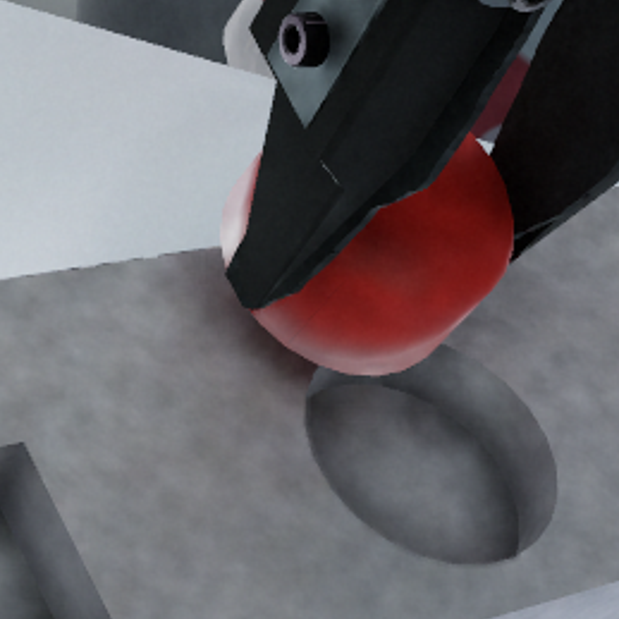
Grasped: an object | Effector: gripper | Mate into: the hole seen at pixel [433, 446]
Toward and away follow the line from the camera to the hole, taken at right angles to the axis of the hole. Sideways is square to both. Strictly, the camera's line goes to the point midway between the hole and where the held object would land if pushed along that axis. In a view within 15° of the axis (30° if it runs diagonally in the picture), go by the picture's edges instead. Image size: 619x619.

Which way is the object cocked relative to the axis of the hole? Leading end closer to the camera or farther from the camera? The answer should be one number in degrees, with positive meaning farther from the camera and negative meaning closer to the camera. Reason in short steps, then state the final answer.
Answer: If it were straight, the object would be seen about 47° from end-on
It's seen about 43° from end-on
Its tail end leans 47 - 43 = 4° closer to the camera, so its leading end points farther from the camera
So: +4

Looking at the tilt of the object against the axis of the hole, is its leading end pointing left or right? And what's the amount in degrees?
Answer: Left, 6 degrees

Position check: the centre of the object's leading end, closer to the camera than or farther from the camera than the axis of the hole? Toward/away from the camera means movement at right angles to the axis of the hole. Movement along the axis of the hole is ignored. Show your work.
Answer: Leading end at [338, 262], hole at [433, 446]
Gap along the axis ≈ 6.3 mm
Pushed straight in, it lands at [318, 293]
Its miss has a component of 59.4 px farther from the camera
Scale that way ≈ 5.81 px/mm
Offset = 59.4 / 5.81 = 10.2 mm
So: Farther

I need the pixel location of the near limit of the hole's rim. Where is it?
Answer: [377, 534]

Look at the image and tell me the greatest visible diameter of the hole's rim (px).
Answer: 280 px

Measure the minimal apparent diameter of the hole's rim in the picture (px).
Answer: 197 px
